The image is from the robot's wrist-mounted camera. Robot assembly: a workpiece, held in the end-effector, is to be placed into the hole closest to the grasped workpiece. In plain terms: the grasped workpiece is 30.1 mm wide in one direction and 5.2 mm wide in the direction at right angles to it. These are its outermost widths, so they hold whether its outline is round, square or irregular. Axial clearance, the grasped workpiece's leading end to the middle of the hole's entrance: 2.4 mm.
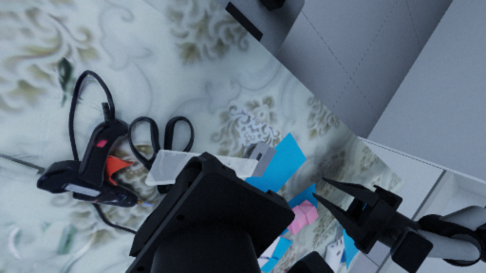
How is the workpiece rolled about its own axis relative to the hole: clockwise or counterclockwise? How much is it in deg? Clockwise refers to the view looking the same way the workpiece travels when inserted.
Counterclockwise, 3°

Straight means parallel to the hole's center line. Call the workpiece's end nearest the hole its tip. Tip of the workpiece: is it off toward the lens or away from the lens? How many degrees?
Away from the lens, 3°

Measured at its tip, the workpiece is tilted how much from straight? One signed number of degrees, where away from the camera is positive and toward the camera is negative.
+3°

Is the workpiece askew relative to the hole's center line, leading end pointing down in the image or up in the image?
Up

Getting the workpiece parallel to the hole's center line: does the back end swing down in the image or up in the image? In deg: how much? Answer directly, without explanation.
Up, 3°

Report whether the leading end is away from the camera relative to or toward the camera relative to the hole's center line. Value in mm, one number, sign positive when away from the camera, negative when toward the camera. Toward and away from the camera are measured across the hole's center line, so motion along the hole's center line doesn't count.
2.2

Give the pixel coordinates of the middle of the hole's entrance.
[256, 161]

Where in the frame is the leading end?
[253, 168]

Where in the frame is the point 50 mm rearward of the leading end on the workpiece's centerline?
[239, 168]

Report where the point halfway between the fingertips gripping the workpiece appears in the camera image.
[201, 166]

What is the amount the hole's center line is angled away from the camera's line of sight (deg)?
27°

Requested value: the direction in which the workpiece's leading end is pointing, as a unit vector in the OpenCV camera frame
[0.46, 0.15, 0.87]

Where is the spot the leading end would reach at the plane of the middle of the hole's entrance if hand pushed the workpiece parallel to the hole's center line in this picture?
[254, 168]
